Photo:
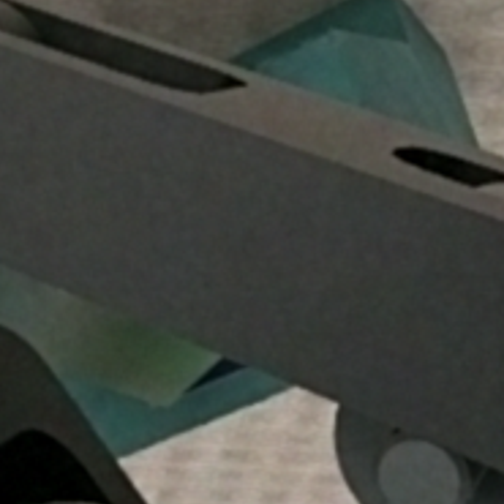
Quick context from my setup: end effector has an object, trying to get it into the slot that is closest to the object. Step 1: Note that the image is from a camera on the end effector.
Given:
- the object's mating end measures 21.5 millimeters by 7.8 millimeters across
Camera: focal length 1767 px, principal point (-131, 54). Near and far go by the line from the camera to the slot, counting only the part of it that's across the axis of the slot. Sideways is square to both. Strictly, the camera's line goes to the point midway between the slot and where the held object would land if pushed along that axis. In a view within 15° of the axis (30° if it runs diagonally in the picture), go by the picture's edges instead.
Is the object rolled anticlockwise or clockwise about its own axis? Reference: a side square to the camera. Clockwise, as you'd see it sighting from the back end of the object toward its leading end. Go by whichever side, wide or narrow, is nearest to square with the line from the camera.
Clockwise
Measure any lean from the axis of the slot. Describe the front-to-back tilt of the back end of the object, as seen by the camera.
Leaning away from the camera
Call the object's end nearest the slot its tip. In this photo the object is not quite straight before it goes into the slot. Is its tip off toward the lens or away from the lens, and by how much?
Toward the lens, 11°
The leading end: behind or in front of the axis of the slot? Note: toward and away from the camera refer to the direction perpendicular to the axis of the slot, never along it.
In front
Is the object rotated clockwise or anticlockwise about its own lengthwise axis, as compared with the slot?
Anticlockwise
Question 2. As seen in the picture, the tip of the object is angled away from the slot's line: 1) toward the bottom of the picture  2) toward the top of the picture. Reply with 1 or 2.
1
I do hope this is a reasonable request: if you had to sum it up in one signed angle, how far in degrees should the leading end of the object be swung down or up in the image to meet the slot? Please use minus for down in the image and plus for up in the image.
+22°
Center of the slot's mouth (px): (217, 343)
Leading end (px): (211, 330)
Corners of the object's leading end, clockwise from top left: (141, 362), (255, 252), (286, 297), (168, 408)
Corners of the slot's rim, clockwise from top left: (130, 344), (279, 279), (308, 341), (156, 405)
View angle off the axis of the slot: 20°
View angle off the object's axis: 37°
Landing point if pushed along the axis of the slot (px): (218, 328)
